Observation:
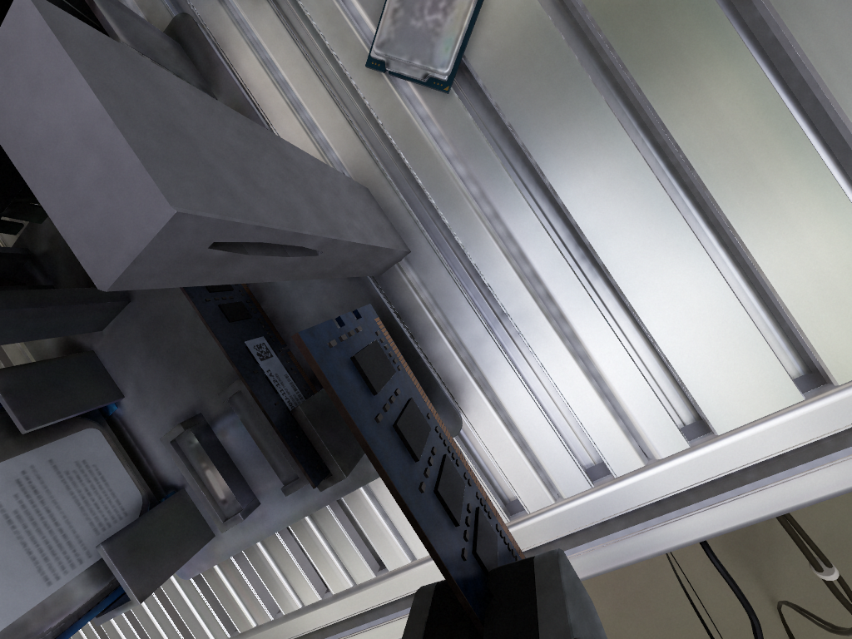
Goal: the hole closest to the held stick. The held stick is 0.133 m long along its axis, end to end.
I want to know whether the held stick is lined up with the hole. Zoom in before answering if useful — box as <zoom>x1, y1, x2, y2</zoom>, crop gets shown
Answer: <zoom>80, 10, 560, 490</zoom>
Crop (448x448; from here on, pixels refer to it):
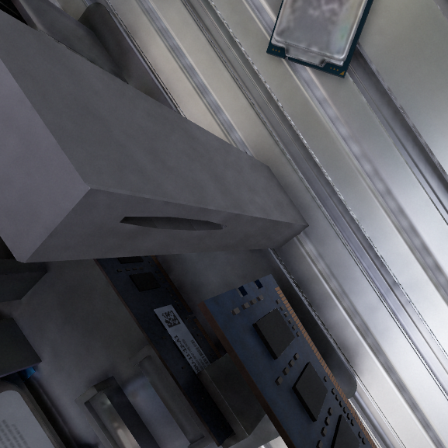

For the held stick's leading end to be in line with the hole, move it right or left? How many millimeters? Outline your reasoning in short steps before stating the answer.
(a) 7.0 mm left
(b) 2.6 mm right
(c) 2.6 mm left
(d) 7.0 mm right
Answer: Leading end at (242, 285), hole at (185, 224)
Gap along the axis ≈ 17.7 mm
Pushed straight in, it lands at (196, 218)
Its miss has a component of 12.6 px right
Scale that way ≈ 4.8 px/mm
Offset = 12.6 / 4.8 = 2.6 mm
So: c

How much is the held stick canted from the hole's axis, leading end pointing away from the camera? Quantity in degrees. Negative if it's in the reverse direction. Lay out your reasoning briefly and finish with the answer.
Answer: If it were straight, the held stick would be seen about 81° from end-on
It's seen about 85° from end-on
Its back end leans 85 - 81 = 4° away from the camera, so its leading end points towards the camera
So: -4

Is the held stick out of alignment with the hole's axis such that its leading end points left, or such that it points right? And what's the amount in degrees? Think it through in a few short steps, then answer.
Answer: Leading end at (242, 285)
30 mm back along its center line: (314, 401)
If it were straight, that would be at (320, 401)
The difference has a component of 5.5 px left
At about 4.71 px/mm, that's 5.5 / 4.71 = 1.2 mm
Its back end leans asin(1.2 / 30) = 2° that way, so its leading end points right
So: 2° right
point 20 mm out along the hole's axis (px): (237, 301)
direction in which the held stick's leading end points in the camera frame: [-0.51, -0.86, -0.06]
